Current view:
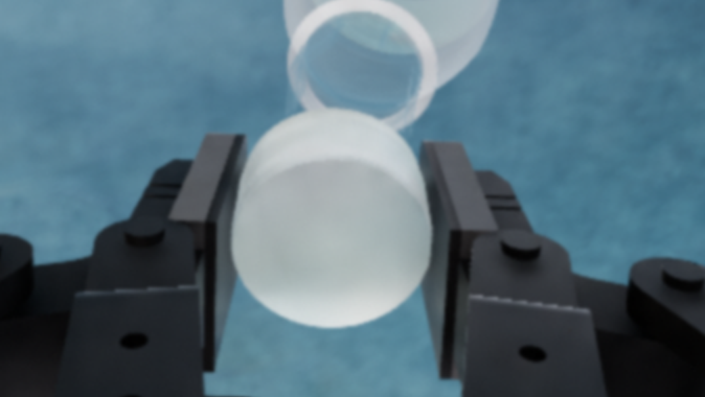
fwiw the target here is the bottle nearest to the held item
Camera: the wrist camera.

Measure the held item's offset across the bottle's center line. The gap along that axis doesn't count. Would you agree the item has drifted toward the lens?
No
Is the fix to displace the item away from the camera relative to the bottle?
No
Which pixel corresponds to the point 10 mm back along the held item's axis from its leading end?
(331, 222)
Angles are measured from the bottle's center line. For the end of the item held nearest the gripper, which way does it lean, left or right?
right
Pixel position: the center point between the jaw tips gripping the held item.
(331, 205)
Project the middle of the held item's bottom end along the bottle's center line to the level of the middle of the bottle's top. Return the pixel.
(347, 140)
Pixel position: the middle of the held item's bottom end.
(331, 187)
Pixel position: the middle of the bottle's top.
(349, 102)
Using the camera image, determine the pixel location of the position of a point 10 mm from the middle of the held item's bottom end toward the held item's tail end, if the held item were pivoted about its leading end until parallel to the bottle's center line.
(321, 218)
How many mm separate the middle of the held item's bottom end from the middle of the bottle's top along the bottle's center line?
17.8 mm
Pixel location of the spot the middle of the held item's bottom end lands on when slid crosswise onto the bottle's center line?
(333, 146)
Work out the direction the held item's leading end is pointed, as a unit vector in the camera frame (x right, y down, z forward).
[-0.01, -0.33, 0.94]
